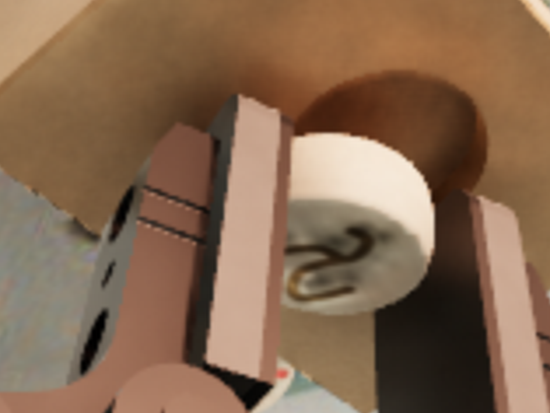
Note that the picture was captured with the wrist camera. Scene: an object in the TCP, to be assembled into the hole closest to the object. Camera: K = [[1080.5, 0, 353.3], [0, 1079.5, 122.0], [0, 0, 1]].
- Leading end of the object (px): (333,194)
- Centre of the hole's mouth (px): (385,160)
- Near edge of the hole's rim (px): (362,75)
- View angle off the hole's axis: 39°
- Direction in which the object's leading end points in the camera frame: [0.05, -0.73, 0.68]
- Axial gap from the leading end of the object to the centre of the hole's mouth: 0.6 cm
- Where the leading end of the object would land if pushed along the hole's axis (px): (327,166)

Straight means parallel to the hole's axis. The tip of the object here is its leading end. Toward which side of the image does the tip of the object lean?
Right

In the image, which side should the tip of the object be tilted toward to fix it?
Left

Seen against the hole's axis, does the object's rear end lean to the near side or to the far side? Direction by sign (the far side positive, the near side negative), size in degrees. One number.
9

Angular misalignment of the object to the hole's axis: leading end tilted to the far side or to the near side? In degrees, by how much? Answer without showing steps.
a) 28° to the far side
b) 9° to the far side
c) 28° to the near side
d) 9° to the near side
d

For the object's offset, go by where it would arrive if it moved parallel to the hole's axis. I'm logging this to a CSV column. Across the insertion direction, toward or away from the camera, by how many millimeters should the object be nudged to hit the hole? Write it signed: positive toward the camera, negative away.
-2

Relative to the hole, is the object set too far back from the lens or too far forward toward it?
Too far forward toward the lens, 2 mm.
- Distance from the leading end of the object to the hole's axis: 0.7 cm
